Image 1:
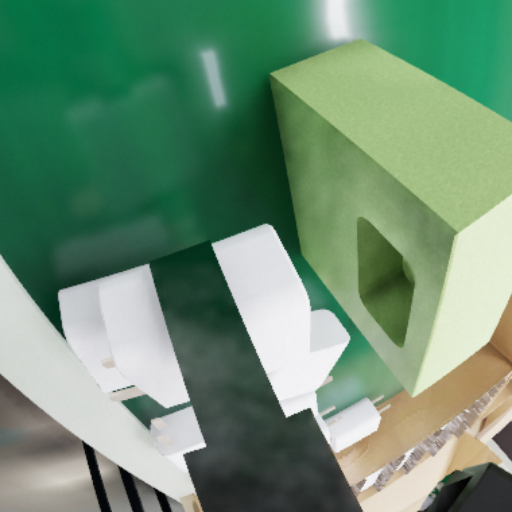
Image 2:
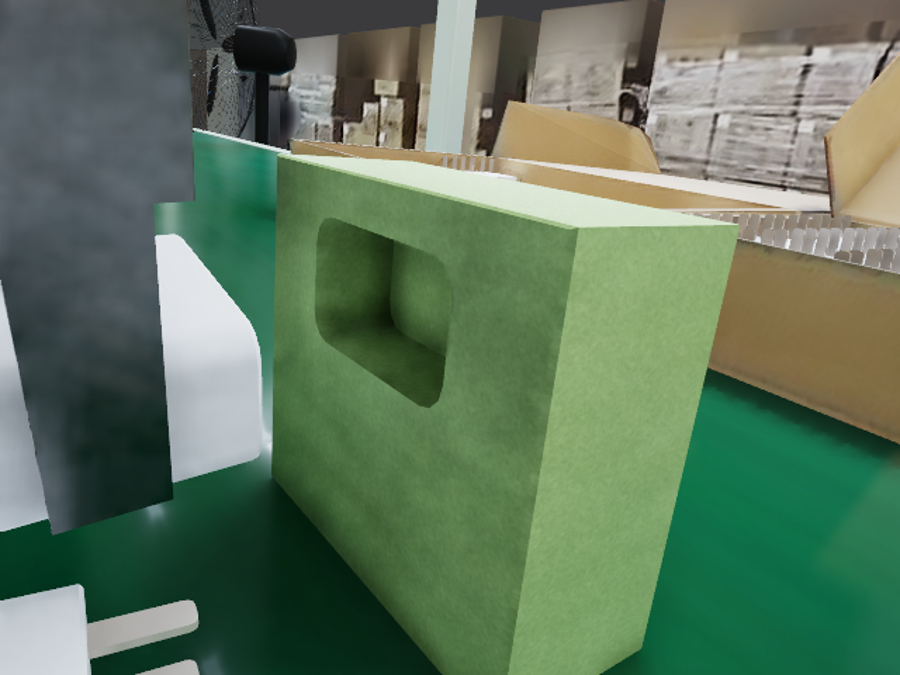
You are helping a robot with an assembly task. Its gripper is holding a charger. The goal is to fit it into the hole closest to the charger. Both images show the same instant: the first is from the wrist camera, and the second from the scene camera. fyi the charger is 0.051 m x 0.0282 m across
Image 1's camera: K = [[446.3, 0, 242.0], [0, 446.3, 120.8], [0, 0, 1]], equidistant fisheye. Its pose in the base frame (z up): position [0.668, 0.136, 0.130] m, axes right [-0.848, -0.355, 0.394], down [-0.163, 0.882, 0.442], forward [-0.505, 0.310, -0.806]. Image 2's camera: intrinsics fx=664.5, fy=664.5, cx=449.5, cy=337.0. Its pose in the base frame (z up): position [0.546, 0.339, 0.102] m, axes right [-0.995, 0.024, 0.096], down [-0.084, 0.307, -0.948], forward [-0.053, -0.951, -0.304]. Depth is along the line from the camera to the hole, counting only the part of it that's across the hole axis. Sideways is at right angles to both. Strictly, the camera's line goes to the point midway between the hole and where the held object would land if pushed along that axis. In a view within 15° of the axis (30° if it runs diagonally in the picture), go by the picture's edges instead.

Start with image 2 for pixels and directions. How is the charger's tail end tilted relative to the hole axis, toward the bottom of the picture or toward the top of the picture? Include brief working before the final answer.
Leading end at (215, 338)
30 mm back along its center line: (36, 369)
If it were straight, that would be at (34, 357)
The difference has a component of 12.6 px toward the bottom of the picture
At about 5.96 px/mm, that's 12.6 / 5.96 = 2.1 mm
Its tail end leans asin(2.1 / 30) = 4° that way, so its leading end points toward the top of the picture
Answer: down

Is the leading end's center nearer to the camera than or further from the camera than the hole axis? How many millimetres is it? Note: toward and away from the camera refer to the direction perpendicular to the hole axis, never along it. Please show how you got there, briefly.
Image 2: leading end at (215, 338), hole at (372, 304)
Image 1: leading end at (291, 296), hole at (382, 288)
Let g be the gap along the axis, d the offset away from image 2's camera, and s the offset downward in image 2
s ≈ 3.5 mm
In image 2 it looks 30.6 mm out along the axis: 0.87 g + 0.5 d - 0.01 s = 30.6
In image 1 it looks 24.2 mm out along the axis: 0.94 g - 0.24 d + 0.25 s = 24.2
Solving: g = 28.0 mm, d = 12.5 mm
Answer: further, 12.5 mm

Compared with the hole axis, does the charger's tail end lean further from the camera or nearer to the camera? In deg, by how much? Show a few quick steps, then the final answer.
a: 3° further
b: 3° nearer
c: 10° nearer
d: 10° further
If it were straight, the charger would be seen about 73° from end-on
It's seen about 76° from end-on
Its tail end leans 76 - 73 = 3° further from the camera, so its leading end points nearer to the camera
Answer: a

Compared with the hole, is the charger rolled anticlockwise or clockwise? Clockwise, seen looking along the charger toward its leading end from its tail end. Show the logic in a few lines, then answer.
Across its leading end, its midline runs from (212, 270) to (218, 398)
Matched to the hole, that would run from (208, 267) to (222, 403)
So it's rolled about 9° clockwise
Answer: clockwise
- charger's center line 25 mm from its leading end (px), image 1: (212, 326)
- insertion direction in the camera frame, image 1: [0.90, -0.37, 0.23]
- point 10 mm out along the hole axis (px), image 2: (327, 308)
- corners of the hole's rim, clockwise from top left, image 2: (318, 212), (455, 262), (439, 419), (313, 333)
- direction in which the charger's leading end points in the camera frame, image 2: [0.82, -0.18, 0.55]
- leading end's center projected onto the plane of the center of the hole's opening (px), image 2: (345, 324)
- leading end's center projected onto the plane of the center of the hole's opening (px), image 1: (369, 253)
